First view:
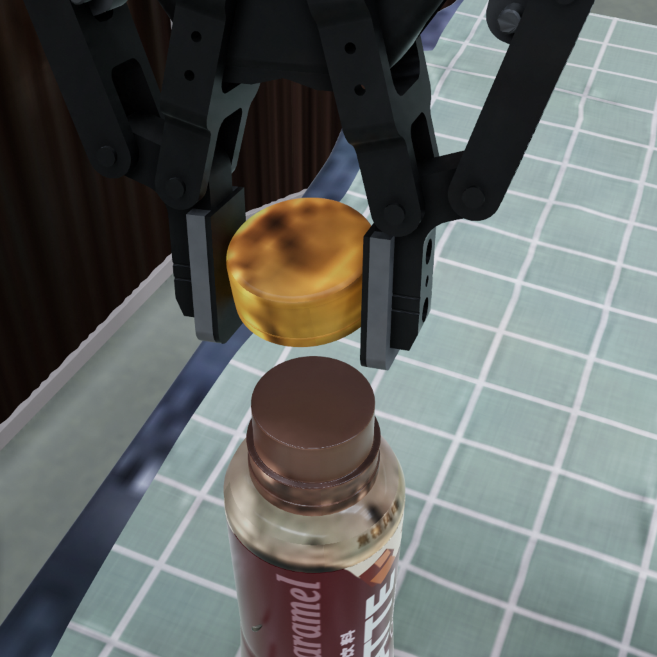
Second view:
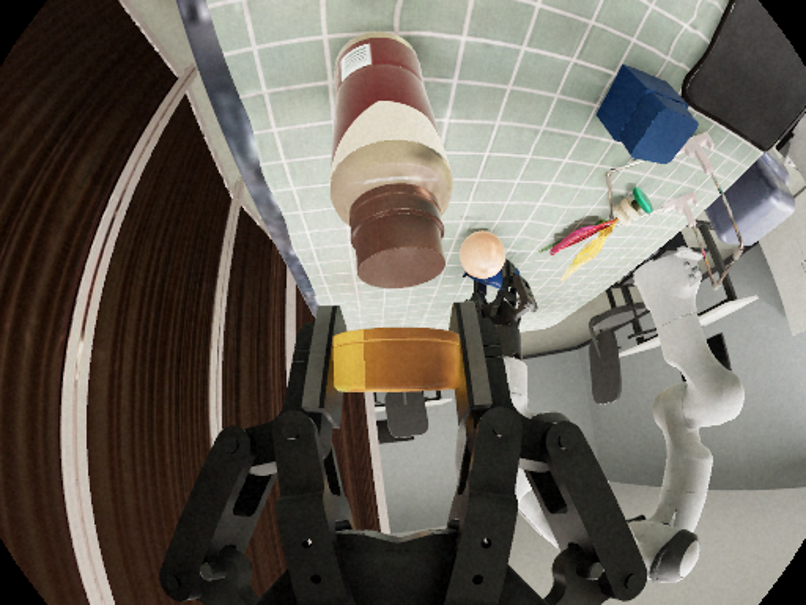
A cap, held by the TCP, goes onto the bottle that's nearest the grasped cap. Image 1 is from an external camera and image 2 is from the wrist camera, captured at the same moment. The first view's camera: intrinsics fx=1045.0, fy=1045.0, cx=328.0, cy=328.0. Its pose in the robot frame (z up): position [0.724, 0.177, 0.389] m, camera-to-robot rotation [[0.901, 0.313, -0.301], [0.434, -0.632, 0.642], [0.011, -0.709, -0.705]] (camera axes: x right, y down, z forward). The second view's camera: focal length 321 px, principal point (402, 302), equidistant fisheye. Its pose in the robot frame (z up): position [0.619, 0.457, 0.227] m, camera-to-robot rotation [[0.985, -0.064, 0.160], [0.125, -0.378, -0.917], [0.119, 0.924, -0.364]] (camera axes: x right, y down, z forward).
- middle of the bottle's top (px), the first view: (313, 399)
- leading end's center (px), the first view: (308, 290)
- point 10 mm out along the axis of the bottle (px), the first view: (313, 375)
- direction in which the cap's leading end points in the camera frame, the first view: [0.11, 0.65, 0.75]
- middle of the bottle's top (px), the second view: (401, 271)
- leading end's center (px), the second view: (396, 338)
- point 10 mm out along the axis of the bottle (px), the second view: (404, 294)
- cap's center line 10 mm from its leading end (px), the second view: (396, 370)
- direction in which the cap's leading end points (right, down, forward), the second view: [-0.02, -0.96, 0.26]
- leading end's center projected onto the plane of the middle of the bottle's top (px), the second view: (387, 257)
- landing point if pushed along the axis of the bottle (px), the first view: (309, 366)
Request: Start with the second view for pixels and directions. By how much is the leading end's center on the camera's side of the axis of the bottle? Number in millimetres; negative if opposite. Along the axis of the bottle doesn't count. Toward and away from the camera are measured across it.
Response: 11.8
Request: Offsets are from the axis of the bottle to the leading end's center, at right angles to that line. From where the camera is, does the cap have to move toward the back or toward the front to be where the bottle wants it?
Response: back
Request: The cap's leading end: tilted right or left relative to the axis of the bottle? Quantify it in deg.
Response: 5.7 deg right
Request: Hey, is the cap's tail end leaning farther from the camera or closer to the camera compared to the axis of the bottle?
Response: farther
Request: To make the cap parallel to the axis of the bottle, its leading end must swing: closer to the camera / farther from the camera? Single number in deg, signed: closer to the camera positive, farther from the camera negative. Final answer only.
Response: -6.0
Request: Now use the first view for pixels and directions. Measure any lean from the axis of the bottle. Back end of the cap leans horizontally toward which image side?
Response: Left
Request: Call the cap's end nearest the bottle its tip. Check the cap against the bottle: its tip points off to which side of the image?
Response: Right
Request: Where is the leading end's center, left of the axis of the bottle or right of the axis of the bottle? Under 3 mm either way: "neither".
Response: neither
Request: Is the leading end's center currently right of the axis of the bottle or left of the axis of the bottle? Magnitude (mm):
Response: 1.1 mm left
